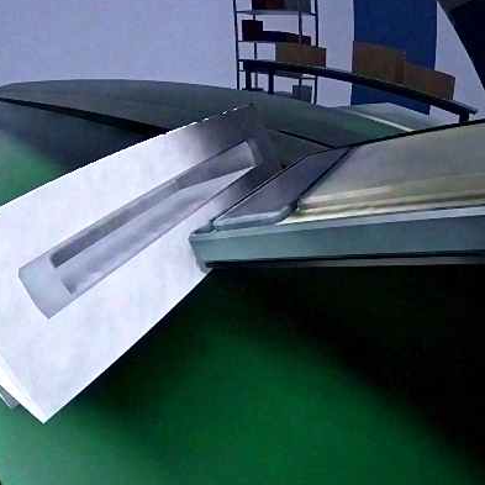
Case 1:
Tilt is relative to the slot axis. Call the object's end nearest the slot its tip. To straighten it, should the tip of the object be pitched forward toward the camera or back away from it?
The tip should be pitched forward toward the camera.
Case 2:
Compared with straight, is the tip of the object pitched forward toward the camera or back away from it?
The tip is pitched back away from the camera.
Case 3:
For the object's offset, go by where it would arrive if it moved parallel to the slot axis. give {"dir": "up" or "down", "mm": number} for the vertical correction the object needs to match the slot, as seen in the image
{"dir": "up", "mm": 6.3}
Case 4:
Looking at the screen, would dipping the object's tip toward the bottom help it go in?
Yes
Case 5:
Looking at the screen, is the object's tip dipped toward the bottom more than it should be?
No
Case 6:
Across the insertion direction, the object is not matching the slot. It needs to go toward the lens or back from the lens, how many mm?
Toward the lens, 30.8 mm.
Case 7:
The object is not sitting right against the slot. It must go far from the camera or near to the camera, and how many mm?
Near to the camera, by 30.8 mm.
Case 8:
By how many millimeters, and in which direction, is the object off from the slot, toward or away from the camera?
30.8 mm away from the camera
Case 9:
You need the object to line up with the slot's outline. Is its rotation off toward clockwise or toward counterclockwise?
It's off toward clockwise.
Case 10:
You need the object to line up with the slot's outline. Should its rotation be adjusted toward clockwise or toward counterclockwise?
It should be adjusted toward counterclockwise.
